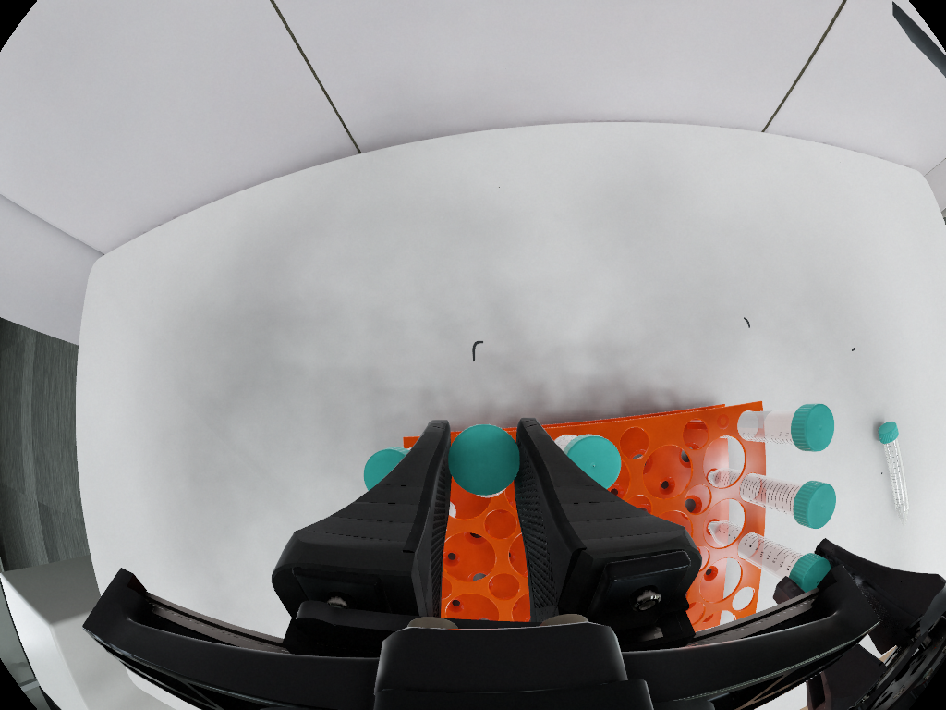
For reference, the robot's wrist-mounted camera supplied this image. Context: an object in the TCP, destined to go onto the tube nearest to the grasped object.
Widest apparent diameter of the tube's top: 47 px
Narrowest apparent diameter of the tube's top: 46 px
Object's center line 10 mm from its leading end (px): (484, 460)

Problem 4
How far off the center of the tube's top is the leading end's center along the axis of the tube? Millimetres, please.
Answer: Unclear from nearly end-on: probably 11 to 26 mm. A look from the side would help.
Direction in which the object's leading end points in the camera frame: [0.00, 0.20, 0.98]

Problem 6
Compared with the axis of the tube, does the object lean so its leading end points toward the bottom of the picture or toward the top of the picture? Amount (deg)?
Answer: Down, 3°

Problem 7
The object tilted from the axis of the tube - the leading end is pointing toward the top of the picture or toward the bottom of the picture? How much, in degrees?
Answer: Down, 3°
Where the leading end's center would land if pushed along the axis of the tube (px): (487, 453)
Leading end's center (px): (483, 458)

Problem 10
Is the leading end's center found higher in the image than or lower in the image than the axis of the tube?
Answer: Higher

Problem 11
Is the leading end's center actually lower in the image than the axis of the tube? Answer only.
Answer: No
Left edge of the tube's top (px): (463, 474)
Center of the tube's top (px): (486, 474)
